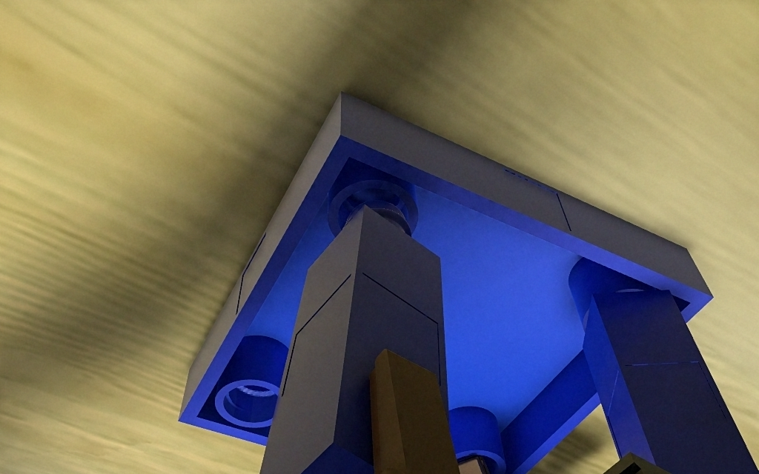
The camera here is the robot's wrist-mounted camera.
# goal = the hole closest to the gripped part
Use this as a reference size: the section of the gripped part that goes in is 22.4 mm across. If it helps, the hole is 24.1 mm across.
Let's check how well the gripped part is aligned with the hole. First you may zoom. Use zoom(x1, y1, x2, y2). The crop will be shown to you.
zoom(180, 80, 560, 460)
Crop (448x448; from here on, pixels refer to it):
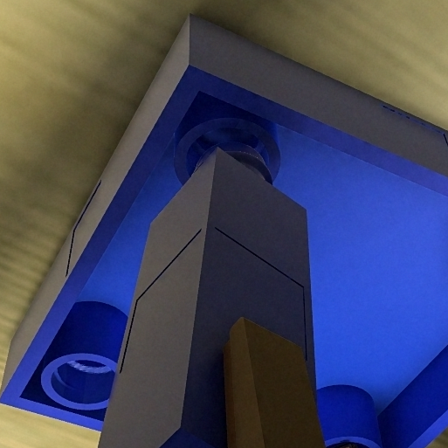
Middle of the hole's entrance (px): [227, 162]
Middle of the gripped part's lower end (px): [231, 171]
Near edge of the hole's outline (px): [225, 127]
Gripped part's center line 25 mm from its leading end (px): [227, 216]
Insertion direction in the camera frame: [-0.03, -0.62, 0.79]
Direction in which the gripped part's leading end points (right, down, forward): [0.04, -0.49, 0.87]
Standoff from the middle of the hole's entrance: 6.1 mm
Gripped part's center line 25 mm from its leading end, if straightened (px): [234, 228]
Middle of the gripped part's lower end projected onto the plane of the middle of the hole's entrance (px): [230, 159]
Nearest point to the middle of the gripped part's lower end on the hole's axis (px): [227, 174]
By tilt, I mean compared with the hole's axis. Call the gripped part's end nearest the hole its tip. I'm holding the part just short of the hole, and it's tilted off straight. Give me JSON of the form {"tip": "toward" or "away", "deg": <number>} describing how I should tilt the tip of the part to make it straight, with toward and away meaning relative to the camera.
{"tip": "toward", "deg": 9.3}
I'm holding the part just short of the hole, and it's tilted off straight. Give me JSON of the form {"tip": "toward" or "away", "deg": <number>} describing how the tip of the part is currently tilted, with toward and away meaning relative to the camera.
{"tip": "away", "deg": 9.3}
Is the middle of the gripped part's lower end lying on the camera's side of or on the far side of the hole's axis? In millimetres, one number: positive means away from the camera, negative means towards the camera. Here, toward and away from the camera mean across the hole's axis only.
-1.1
